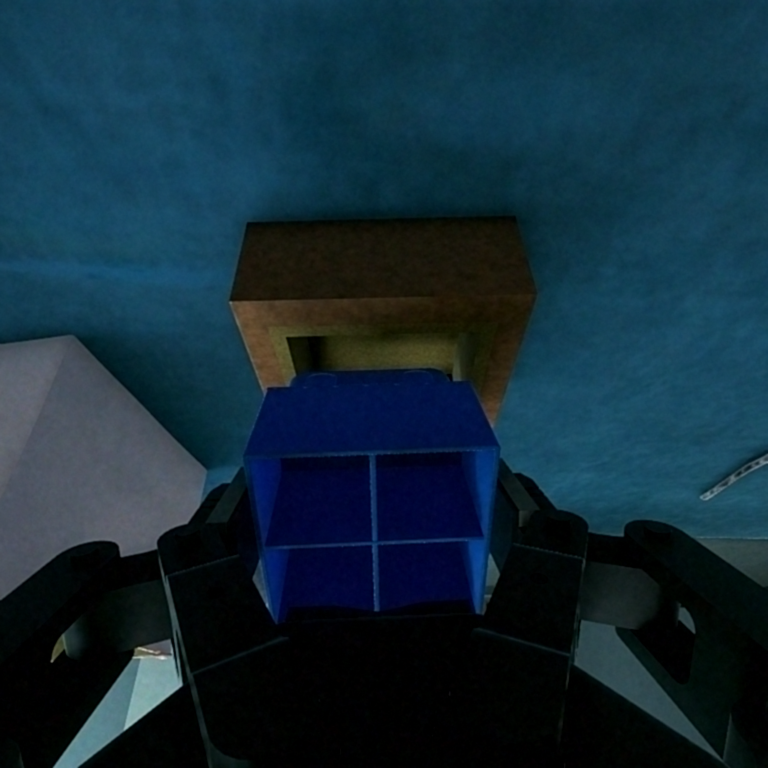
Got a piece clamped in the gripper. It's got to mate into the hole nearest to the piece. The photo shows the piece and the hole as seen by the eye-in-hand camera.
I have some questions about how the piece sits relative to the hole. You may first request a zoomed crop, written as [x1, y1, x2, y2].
[180, 270, 610, 700]
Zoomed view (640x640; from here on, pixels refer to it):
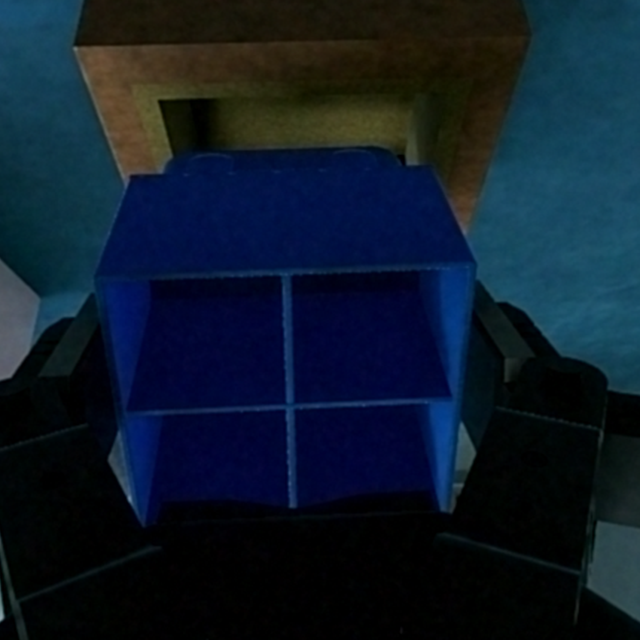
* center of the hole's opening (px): (304, 178)
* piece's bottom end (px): (284, 253)
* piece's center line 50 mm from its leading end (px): (290, 396)
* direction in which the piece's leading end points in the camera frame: [-0.05, -0.44, 0.90]
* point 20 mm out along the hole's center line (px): (306, 243)
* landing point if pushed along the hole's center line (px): (284, 177)
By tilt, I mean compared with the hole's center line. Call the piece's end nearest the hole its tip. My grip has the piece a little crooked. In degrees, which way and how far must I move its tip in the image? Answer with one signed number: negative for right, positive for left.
-2°
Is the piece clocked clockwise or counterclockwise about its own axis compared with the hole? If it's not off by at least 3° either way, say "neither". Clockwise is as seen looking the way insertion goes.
neither
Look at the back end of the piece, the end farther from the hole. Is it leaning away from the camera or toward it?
Toward it
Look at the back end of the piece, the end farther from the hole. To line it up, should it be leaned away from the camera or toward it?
Away
